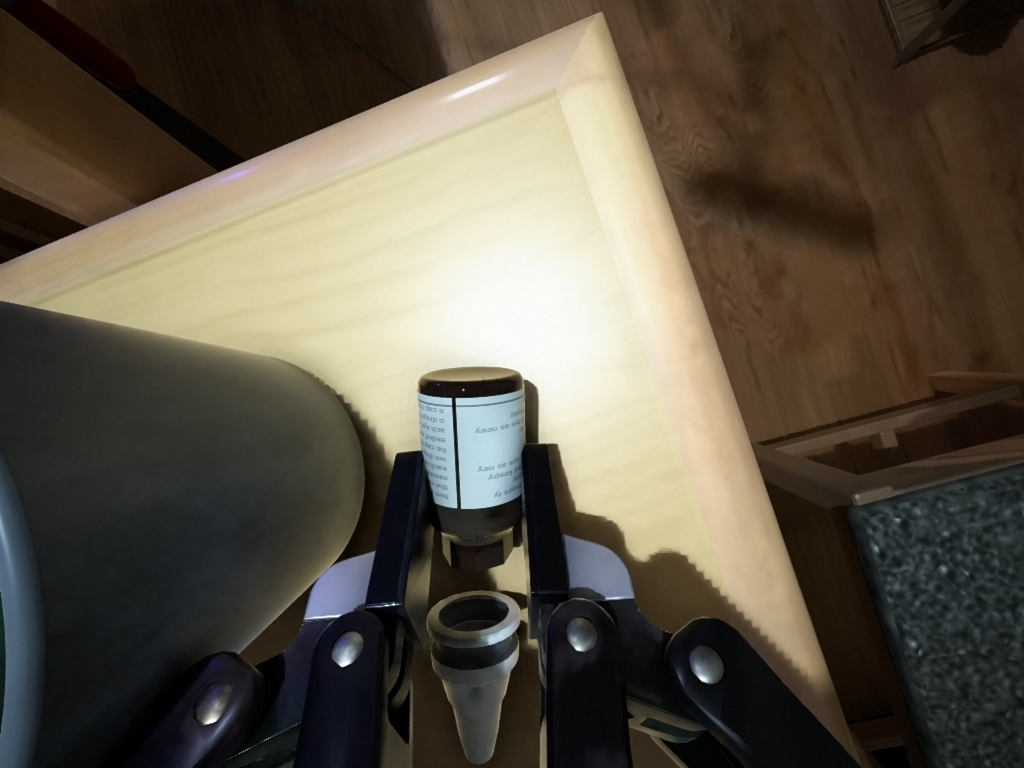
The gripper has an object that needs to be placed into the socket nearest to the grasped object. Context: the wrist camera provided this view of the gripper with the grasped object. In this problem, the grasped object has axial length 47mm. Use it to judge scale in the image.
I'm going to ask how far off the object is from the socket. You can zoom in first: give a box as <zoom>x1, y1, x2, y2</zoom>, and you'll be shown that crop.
<zoom>270, 290, 650, 670</zoom>
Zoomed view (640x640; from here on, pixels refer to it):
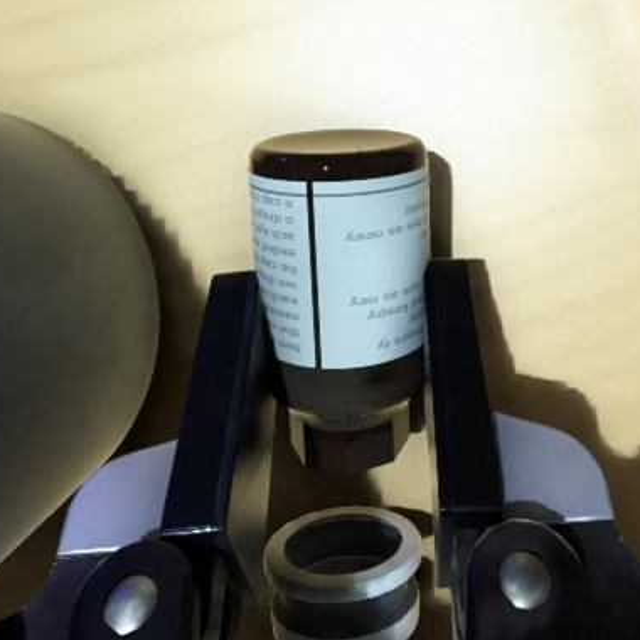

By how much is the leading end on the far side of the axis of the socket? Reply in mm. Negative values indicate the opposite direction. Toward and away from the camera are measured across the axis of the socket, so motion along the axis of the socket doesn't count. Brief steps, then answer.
Leading end at (350, 439), socket at (343, 542)
Gap along the axis ≈ 17.0 mm
Pushed straight in, it lands at (355, 549)
Its miss has a component of 8.9 px toward the camera
Scale that way ≈ 3.29 px/mm
Offset = 8.9 / 3.29 = 2.7 mm
Answer: -2.7

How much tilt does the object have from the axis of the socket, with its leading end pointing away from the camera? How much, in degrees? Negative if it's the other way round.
11

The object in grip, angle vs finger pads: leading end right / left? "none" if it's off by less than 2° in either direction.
none
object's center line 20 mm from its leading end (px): (345, 318)
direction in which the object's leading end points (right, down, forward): [0.03, 0.98, 0.18]
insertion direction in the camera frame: [0.04, 1.00, -0.01]
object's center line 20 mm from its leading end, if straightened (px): (345, 310)
